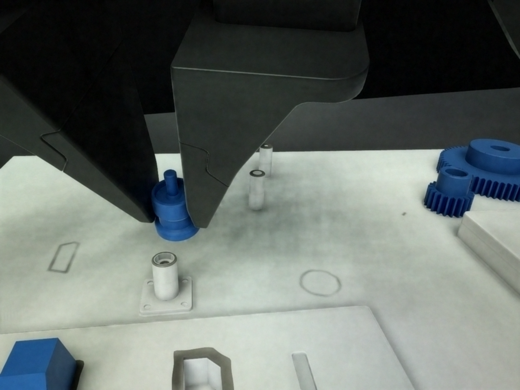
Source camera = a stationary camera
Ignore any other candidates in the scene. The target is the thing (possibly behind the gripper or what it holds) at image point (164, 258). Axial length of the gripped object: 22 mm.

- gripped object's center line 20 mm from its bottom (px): [170, 178]
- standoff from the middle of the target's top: 13.3 mm
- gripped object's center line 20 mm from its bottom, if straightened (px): [175, 168]
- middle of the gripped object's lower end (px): [178, 225]
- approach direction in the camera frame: [-0.04, 0.89, 0.46]
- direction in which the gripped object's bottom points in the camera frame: [-0.02, 0.73, 0.68]
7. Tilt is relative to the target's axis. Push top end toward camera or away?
away
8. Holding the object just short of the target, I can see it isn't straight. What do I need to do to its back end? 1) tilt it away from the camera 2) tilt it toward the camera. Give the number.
1
